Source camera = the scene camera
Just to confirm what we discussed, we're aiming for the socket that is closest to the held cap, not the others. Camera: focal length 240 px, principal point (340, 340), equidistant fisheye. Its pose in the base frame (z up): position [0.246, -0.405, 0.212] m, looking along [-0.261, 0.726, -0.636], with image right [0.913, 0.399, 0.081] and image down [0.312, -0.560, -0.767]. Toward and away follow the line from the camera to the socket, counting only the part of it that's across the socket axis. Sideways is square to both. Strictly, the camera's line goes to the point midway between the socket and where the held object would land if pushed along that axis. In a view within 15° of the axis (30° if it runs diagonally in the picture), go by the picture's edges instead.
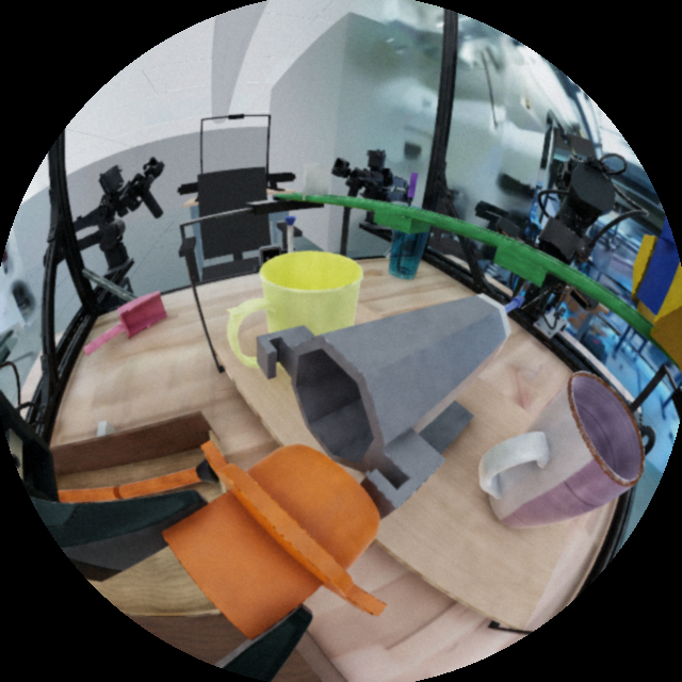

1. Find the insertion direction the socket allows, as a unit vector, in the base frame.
[0.48, 0.87, -0.14]
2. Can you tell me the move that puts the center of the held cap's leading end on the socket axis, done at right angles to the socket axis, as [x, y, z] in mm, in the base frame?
[-19.4, 11.6, 6.3]
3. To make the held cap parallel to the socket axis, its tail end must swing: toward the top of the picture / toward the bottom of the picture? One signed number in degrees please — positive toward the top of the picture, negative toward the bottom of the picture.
10
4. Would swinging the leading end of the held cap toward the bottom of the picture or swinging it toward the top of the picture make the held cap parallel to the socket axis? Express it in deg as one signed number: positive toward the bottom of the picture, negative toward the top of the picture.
10
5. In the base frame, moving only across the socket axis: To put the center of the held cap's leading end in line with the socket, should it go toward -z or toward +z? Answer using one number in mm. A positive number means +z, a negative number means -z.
6
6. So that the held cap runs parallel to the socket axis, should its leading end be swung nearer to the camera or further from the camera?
nearer
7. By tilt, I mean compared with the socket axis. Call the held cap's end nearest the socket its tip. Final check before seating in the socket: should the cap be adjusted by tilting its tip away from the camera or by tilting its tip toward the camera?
It should be adjusted by tilting its tip 5° toward the camera.
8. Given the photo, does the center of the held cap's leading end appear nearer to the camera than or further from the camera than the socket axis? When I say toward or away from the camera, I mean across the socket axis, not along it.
nearer
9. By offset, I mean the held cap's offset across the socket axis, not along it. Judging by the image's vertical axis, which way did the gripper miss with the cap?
Down
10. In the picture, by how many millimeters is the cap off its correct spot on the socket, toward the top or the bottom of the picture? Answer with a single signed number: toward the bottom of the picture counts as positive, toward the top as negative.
+23 mm
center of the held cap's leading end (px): (329, 491)
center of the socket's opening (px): (327, 408)
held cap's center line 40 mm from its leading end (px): (221, 576)
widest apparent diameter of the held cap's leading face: 122 px
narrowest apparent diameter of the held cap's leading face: 45 px
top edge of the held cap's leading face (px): (289, 444)
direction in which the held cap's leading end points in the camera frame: [0.63, -0.32, 0.71]
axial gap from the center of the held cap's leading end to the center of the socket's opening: 15 mm
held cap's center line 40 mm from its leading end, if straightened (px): (204, 551)
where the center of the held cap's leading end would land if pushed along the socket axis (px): (365, 466)
